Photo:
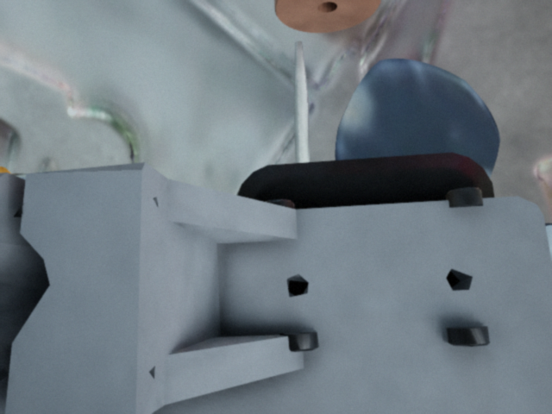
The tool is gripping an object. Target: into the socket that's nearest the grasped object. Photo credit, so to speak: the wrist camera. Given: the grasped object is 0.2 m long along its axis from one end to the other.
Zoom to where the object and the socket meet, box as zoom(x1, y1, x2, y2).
zoom(220, 0, 370, 150)
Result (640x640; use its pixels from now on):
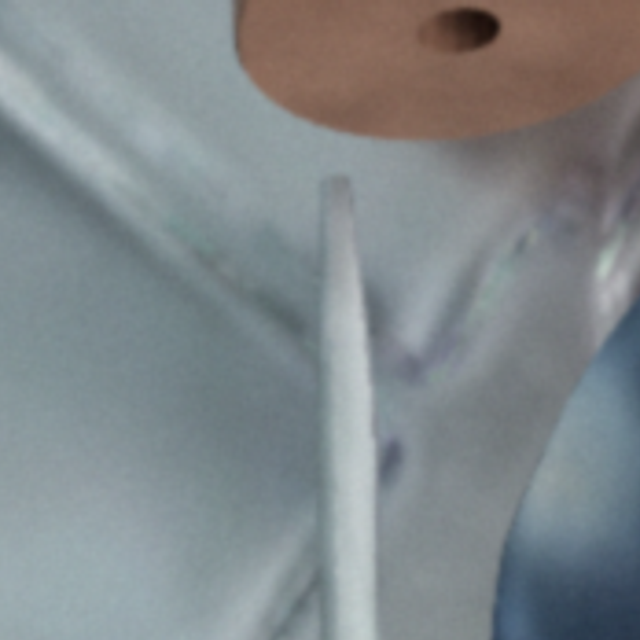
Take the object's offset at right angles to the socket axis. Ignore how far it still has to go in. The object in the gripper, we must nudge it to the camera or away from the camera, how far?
To the camera, 7.8 mm.
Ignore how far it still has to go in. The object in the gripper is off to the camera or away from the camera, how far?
Away from the camera, 7.8 mm.
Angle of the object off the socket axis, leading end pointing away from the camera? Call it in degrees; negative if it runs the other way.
-4
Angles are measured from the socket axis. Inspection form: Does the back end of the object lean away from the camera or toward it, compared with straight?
The back end leans 4° away from the camera.
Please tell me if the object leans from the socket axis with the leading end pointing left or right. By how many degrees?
right, 1°
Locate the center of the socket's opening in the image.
(458, 31)
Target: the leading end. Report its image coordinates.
(335, 180)
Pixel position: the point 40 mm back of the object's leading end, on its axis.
(349, 598)
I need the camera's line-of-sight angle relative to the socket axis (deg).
60°
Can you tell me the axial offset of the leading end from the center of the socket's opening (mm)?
9.1 mm
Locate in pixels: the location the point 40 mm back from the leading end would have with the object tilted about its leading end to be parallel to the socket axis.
(356, 591)
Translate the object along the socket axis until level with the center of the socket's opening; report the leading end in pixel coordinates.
(330, 89)
